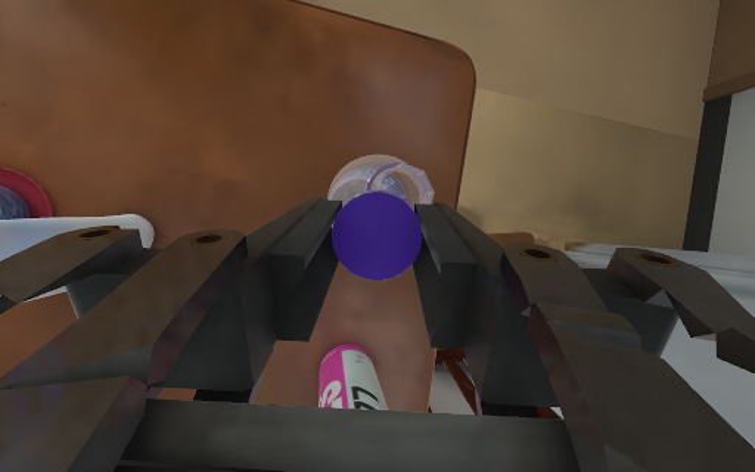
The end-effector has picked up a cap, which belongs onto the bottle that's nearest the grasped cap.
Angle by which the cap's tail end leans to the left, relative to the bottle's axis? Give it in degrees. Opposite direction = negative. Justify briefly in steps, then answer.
Leading end at (377, 232)
10 mm back along its center line: (376, 237)
If it were straight, that would be at (382, 233)
The difference has a component of 5.6 px to the left
At about 2.77 px/mm, that's 5.6 / 2.77 = 2.0 mm
Its tail end leans asin(2.0 / 10) = 12° that way, so its leading end points to the right
=> 12
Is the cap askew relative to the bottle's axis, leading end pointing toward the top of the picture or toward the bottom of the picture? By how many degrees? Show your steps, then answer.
Leading end at (377, 232)
10 mm back along its center line: (376, 237)
If it were straight, that would be at (382, 233)
The difference has a component of 3.7 px toward the bottom of the picture
At about 2.82 px/mm, that's 3.7 / 2.82 = 1.3 mm
Its tail end leans asin(1.3 / 10) = 7° that way, so its leading end points toward the top of the picture
=> Up, 7°
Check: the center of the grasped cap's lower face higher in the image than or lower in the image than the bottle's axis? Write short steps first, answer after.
Leading end at (377, 232), bottle at (404, 194)
Gap along the axis ≈ 10.3 mm
Pushed straight on, it lands at (372, 231)
Its miss has a component of 36.9 px toward the bottom of the picture
Scale that way ≈ 2.33 px/mm
Offset = 36.9 / 2.33 = 15.8 mm
=> Lower
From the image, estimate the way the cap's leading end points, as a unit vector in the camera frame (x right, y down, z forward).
[0.02, -0.18, 0.98]
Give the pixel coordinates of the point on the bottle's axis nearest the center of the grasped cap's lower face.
(412, 192)
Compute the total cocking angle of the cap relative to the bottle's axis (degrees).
14°
